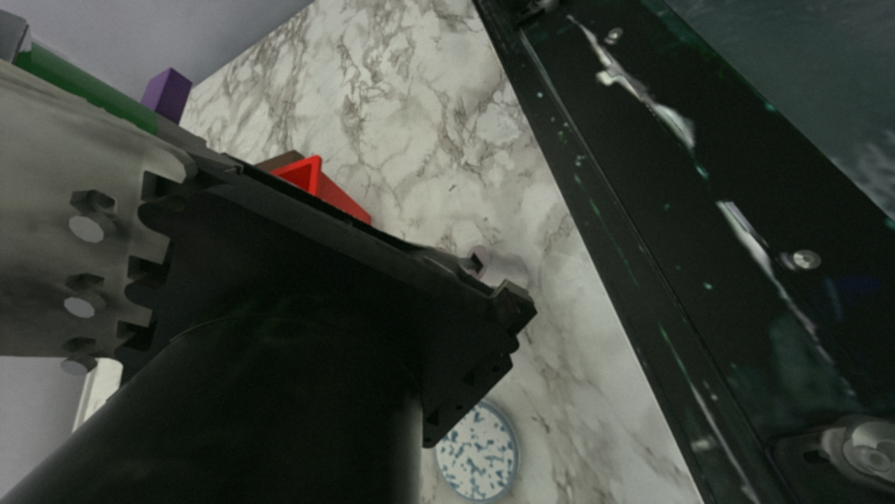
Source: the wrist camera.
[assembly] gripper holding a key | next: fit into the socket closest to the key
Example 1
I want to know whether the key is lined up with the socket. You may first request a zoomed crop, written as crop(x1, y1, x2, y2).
crop(430, 200, 530, 300)
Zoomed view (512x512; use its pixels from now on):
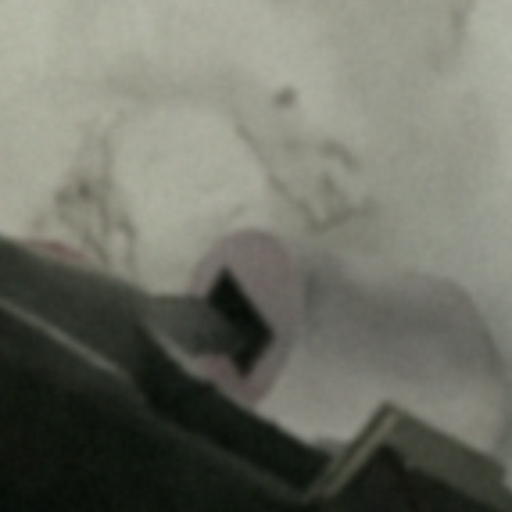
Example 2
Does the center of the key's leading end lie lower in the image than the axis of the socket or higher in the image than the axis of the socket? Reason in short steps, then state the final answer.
Leading end at (224, 324), socket at (234, 321)
Gap along the axis ≈ 1.5 mm
Pushed straight in, it lands at (232, 326)
Its miss has a component of 5.6 px down in the image
Scale that way ≈ 7.09 px/mm
Offset = 5.6 / 7.09 = 0.8 mm
Final answer: lower
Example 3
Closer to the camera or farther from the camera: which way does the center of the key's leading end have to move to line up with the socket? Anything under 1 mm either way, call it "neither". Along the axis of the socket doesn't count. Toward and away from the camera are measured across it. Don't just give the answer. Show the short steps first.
Leading end at (224, 324), socket at (234, 321)
Gap along the axis ≈ 1.5 mm
Pushed straight in, it lands at (232, 326)
Its miss has a component of 0.9 px farther from the camera
Scale that way ≈ 4.48 px/mm
Offset = 0.9 / 4.48 = 0.2 mm
Final answer: neither
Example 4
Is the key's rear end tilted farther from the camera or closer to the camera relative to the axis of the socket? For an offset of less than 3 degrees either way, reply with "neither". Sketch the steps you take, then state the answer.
If it were straight, the key would be seen about 51° from end-on
It's seen about 30° from end-on
Its rear end leans 51 - 30 = 21° closer to the camera, so its leading end points farther from the camera
Final answer: closer
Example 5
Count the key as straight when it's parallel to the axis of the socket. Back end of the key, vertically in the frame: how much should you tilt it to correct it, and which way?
7°, up
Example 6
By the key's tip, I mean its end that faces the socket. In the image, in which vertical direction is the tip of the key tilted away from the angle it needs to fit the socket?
Up
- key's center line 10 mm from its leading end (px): (186, 325)
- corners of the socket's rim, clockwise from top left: (226, 271), (269, 332), (243, 372), (201, 310)
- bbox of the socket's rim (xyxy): [201, 271, 269, 372]
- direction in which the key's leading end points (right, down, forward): [0.59, 0.03, 0.81]
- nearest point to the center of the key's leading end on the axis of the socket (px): (226, 319)
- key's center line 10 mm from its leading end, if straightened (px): (168, 311)
